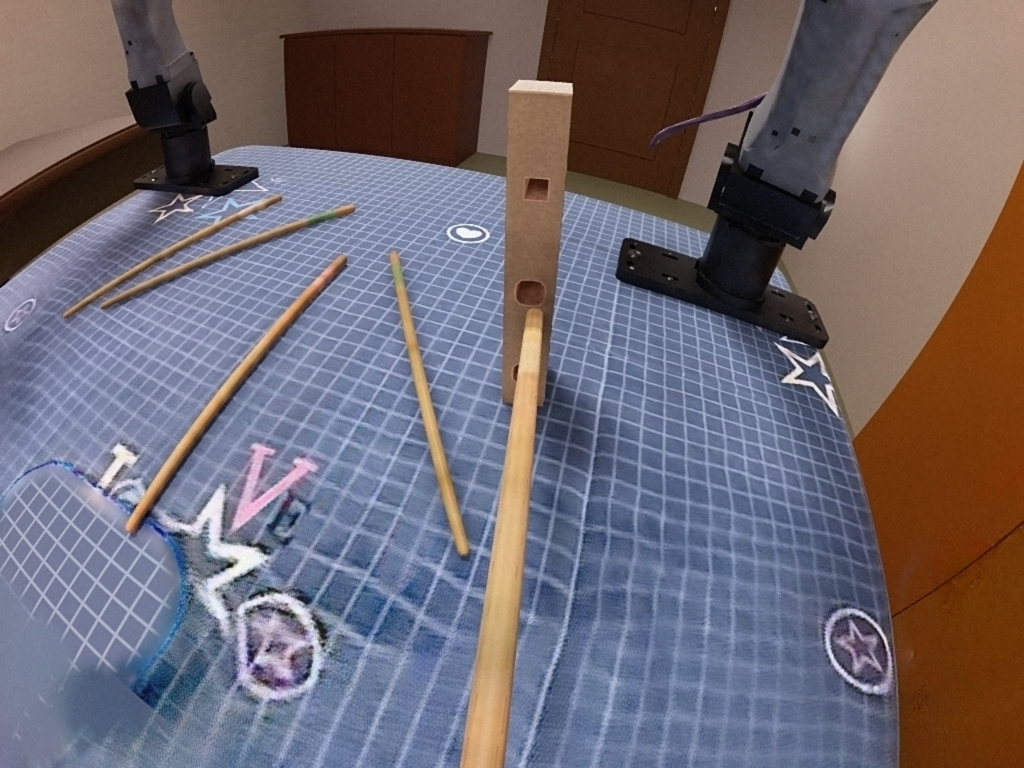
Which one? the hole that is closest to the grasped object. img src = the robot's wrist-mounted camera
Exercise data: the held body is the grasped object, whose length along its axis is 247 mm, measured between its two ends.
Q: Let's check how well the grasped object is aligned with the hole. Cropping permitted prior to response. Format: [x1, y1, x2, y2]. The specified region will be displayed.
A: [480, 280, 580, 380]
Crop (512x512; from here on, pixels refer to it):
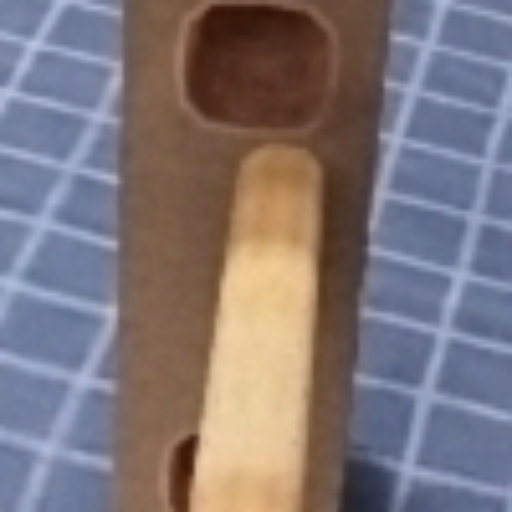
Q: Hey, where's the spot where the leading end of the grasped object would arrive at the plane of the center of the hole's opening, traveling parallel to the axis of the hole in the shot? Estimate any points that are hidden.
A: [295, 68]
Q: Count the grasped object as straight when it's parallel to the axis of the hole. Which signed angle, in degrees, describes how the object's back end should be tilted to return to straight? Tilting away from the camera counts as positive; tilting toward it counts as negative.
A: +12°
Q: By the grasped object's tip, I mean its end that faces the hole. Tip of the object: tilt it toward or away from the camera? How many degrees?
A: Toward, 12°
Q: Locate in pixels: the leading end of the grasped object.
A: [281, 175]
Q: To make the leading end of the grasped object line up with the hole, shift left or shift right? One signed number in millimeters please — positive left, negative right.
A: 3.3
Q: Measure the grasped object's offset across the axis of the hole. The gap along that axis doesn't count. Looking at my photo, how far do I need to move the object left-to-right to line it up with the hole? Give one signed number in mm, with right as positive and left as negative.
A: -3.3 mm
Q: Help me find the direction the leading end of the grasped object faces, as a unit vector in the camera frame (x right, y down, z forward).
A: [0.09, -0.53, 0.84]
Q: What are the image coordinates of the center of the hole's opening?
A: [257, 67]
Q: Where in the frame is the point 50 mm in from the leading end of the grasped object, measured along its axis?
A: [247, 496]
